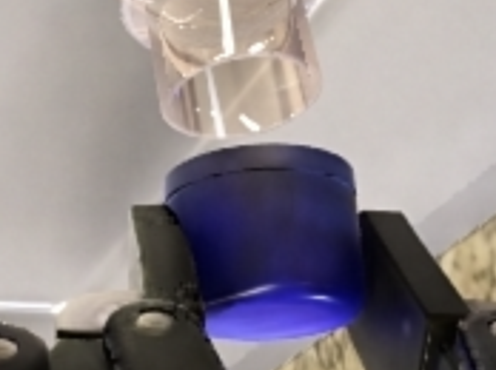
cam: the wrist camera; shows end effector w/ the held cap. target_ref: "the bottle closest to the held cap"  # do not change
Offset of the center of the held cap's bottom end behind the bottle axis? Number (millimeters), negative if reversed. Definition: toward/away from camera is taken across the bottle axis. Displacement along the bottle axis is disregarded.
12.9
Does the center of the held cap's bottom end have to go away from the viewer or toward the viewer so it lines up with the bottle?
Toward
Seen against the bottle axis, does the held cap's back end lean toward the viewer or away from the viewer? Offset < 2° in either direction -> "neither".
Away
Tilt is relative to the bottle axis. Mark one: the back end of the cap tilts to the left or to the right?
left
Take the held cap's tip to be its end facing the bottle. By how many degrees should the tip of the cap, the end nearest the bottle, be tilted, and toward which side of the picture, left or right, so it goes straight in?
7° to the left
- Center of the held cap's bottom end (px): [256, 180]
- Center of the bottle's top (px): [241, 97]
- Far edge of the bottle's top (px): [249, 136]
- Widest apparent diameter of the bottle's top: 163 px
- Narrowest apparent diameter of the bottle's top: 85 px
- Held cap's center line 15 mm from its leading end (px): [263, 269]
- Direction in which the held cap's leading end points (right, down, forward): [-0.01, -0.92, 0.40]
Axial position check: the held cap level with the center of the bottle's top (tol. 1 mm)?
No
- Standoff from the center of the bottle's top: 8.2 mm
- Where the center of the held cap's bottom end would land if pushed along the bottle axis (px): [248, 137]
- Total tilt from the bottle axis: 8°
